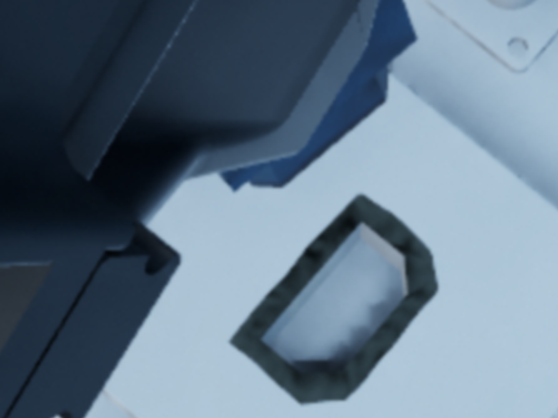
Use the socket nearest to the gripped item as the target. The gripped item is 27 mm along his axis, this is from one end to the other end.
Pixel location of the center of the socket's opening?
(343, 305)

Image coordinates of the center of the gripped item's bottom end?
(308, 115)

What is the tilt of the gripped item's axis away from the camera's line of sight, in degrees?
25

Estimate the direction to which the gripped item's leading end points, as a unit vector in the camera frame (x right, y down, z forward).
[0.13, 0.35, 0.93]

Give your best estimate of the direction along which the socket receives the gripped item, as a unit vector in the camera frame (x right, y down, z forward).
[-0.05, 0.24, 0.97]

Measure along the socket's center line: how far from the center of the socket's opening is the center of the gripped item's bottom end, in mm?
Hard to tell from nearly end-on: roughly 41 to 67 mm. A side view would settle it.

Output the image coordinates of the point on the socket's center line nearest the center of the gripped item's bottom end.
(344, 208)

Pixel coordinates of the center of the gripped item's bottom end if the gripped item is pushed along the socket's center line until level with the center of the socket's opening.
(313, 228)

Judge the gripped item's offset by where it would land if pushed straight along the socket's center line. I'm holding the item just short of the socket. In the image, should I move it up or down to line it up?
down

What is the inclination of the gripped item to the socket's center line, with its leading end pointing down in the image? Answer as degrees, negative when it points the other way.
6

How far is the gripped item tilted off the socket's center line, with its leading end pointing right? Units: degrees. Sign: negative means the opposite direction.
11

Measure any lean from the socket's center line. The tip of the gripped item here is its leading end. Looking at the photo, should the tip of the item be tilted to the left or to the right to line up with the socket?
To the left.

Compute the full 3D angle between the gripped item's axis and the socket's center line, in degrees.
12
